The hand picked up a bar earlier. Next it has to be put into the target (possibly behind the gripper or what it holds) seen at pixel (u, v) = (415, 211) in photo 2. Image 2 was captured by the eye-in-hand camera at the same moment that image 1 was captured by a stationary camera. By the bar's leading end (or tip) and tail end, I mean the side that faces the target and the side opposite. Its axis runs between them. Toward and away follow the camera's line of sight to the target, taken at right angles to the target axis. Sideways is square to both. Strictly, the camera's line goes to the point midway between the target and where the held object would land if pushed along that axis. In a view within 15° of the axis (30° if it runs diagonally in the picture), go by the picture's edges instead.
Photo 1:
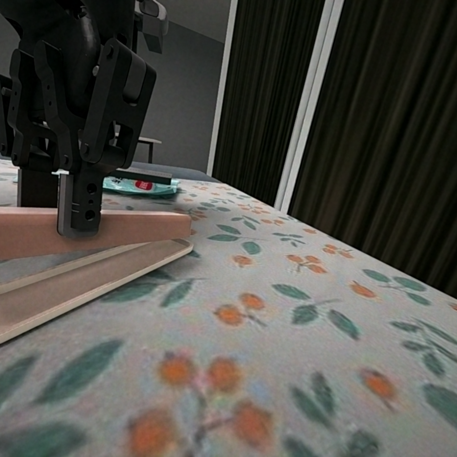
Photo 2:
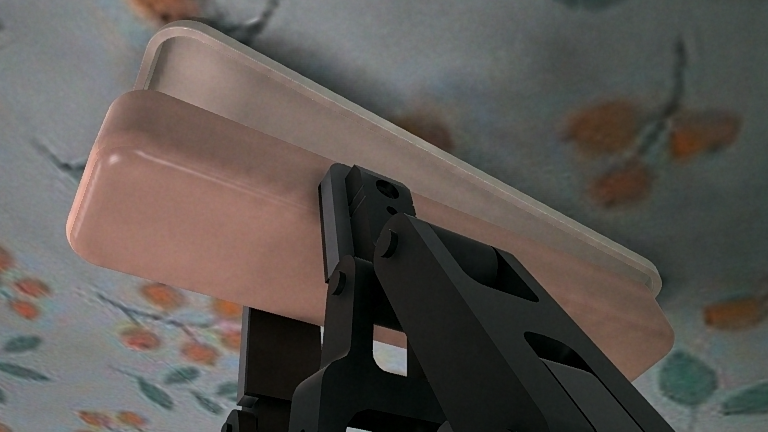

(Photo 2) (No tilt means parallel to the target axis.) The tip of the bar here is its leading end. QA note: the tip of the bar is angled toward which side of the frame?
Left

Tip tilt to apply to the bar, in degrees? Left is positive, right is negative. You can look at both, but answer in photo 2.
-13°

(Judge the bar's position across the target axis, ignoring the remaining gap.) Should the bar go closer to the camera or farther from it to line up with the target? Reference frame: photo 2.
Farther

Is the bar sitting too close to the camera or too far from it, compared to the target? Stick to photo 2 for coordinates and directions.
Too close

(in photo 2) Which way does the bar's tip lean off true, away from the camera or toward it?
Away

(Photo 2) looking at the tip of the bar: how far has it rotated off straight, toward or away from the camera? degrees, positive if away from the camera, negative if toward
+3°
